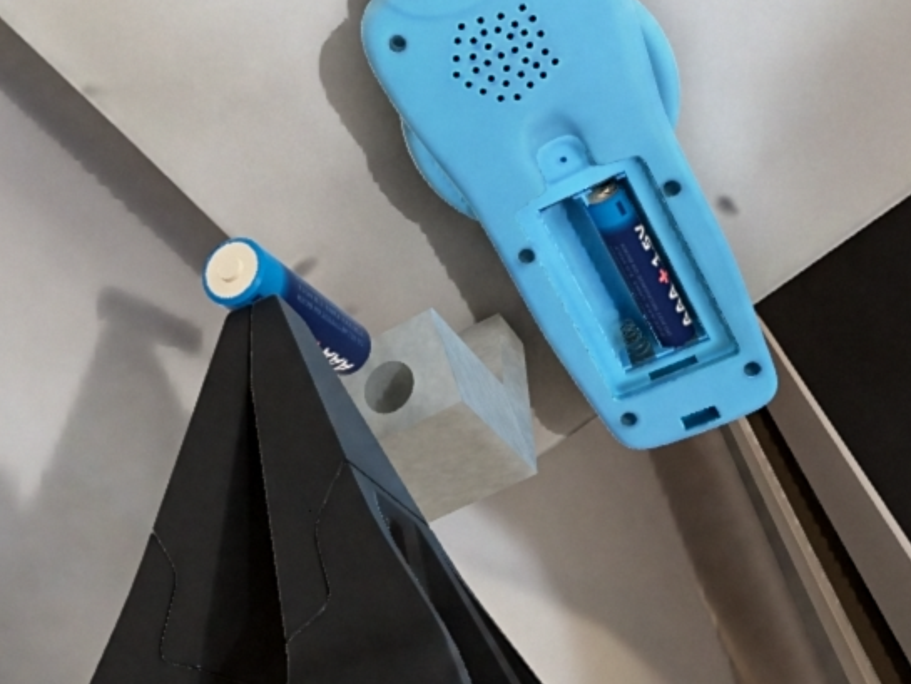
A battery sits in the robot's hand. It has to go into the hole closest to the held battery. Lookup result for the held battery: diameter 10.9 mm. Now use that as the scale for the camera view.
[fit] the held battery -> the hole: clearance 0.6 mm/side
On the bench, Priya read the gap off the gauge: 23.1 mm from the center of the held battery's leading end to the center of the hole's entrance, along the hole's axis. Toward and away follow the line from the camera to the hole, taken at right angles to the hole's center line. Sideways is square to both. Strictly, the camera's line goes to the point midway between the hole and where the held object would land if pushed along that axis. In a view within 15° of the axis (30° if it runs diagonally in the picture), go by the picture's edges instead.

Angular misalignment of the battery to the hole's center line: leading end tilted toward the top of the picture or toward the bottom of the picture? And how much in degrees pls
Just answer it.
3° up
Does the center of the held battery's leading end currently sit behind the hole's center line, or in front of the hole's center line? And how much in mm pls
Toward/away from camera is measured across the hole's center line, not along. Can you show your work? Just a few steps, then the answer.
Leading end at (346, 348), hole at (388, 386)
Gap along the axis ≈ 23.1 mm
Pushed straight in, it lands at (399, 395)
Its miss has a component of 14.1 px toward the viewer
Scale that way ≈ 3.84 px/mm
Offset = 14.1 / 3.84 = 3.7 mm
=> 3.7 mm in front
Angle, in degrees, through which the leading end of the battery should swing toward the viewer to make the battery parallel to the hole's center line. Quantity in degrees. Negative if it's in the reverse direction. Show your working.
If it were straight, the battery would be seen about 41° from end-on
It's seen about 27° from end-on
Its tail end leans 41 - 27 = 14° toward the viewer, so its leading end points away from the viewer
=> 14
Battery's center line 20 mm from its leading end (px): (302, 318)
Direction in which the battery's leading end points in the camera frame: [0.38, 0.43, 0.81]
